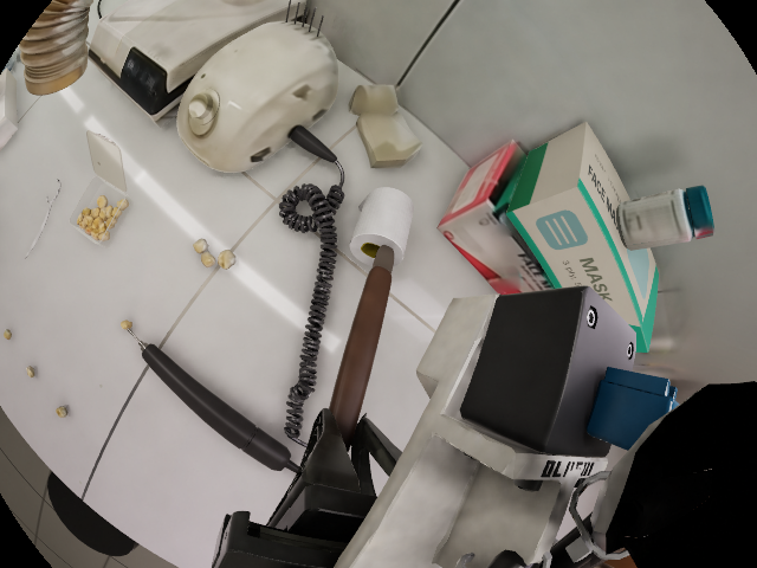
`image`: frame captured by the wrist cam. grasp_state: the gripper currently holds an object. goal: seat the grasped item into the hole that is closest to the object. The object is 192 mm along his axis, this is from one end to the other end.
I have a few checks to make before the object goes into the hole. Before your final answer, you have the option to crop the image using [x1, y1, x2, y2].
[320, 220, 440, 340]
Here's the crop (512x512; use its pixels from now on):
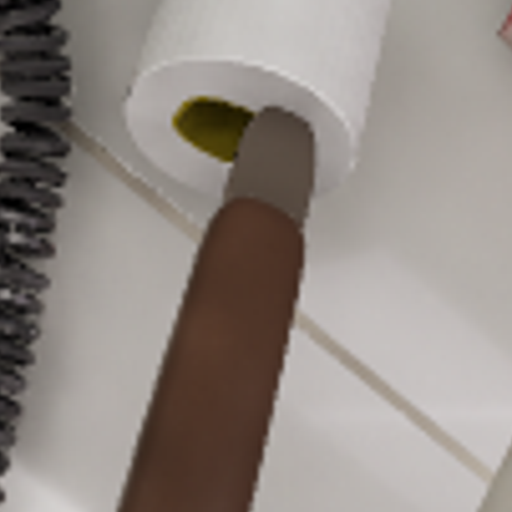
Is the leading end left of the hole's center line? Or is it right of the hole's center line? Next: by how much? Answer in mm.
Right, 7.8 mm
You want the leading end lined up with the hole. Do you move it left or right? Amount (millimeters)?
Left, 7.8 mm
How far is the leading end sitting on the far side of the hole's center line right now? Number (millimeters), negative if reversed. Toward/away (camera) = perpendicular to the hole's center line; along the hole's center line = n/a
-12.7
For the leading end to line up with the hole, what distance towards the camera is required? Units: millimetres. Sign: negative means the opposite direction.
-12.7
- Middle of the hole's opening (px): (238, 137)
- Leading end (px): (290, 113)
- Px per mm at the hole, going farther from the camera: 3.2
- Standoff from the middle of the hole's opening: 1.1 mm
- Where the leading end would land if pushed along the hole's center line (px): (291, 108)
